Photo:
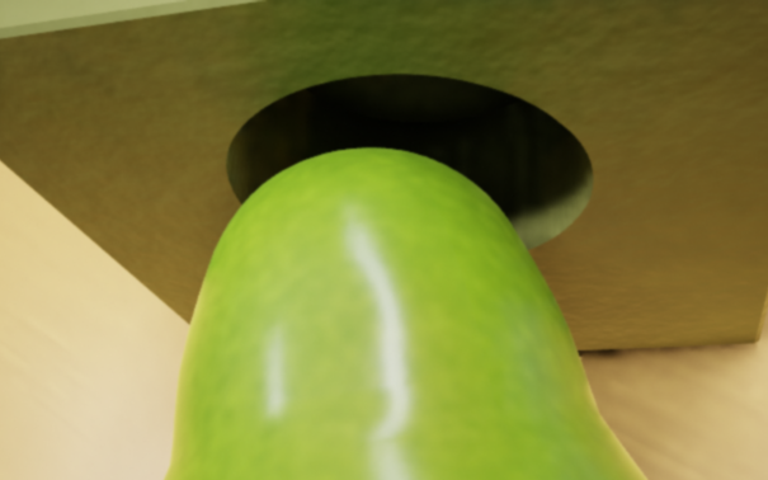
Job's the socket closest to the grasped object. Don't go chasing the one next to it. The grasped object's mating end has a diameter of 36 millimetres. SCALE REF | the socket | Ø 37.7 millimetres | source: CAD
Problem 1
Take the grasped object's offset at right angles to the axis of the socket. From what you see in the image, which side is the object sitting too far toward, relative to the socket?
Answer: The left

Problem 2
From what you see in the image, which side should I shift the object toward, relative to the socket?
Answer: The right

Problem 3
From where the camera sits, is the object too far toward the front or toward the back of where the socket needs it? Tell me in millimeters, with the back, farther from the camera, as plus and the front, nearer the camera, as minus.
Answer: -5 mm

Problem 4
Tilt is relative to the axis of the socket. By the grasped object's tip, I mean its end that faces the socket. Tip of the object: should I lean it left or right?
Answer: Right.

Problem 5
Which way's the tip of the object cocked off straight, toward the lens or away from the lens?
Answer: Toward

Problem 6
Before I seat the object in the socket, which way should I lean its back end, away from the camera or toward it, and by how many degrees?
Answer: Toward the camera, by 8 degrees.

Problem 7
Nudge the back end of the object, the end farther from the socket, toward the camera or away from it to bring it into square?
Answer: Toward the camera
